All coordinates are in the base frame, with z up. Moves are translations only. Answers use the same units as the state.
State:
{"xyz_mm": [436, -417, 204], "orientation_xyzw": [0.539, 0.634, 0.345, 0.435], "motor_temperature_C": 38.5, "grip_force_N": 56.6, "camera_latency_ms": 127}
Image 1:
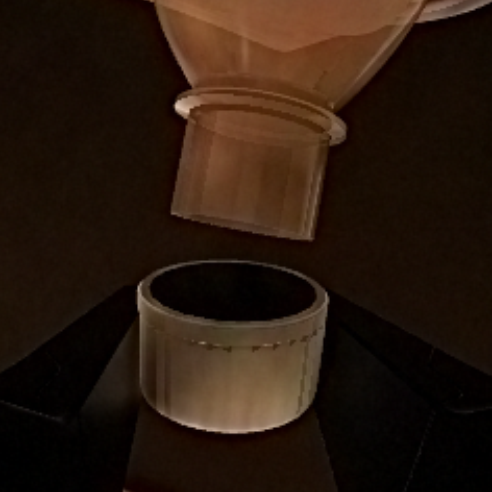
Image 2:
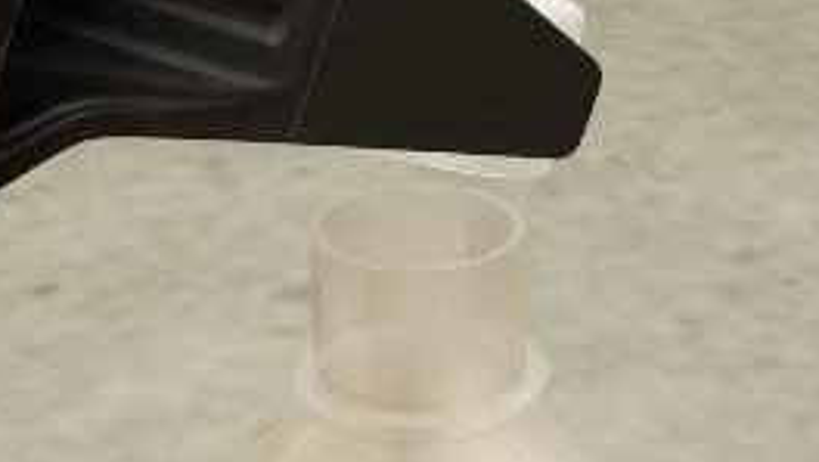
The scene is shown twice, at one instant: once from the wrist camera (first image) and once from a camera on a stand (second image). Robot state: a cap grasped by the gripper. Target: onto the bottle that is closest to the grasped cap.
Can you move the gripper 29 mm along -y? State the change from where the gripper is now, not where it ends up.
[0, -29, 0]
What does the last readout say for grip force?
56.6 N
